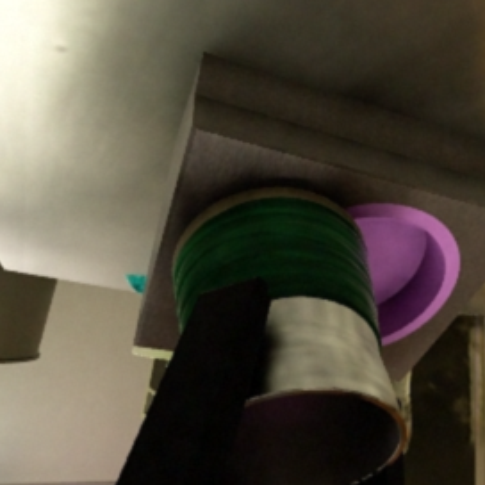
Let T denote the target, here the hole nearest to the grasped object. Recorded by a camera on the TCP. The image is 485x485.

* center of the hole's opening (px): (357, 289)
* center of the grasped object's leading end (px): (269, 268)
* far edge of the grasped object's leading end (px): (293, 327)
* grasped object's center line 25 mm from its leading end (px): (280, 335)
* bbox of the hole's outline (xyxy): [269, 217, 445, 346]
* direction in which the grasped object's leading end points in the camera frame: [-0.07, -0.57, 0.82]
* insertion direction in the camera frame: [-0.08, -0.57, 0.82]
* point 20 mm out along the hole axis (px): (376, 337)
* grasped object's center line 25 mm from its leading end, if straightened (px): (281, 335)
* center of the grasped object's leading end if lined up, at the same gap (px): (361, 300)
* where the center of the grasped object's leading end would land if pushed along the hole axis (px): (267, 257)
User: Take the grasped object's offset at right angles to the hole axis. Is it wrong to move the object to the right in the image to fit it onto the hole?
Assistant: No
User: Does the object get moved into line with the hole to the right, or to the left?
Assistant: right
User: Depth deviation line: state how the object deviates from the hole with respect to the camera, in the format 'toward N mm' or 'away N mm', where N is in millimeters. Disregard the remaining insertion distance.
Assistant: toward 25 mm
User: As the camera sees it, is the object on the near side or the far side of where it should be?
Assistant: the near side
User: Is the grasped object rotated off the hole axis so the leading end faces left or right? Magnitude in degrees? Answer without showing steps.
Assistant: right, 1°
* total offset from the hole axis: 35 mm
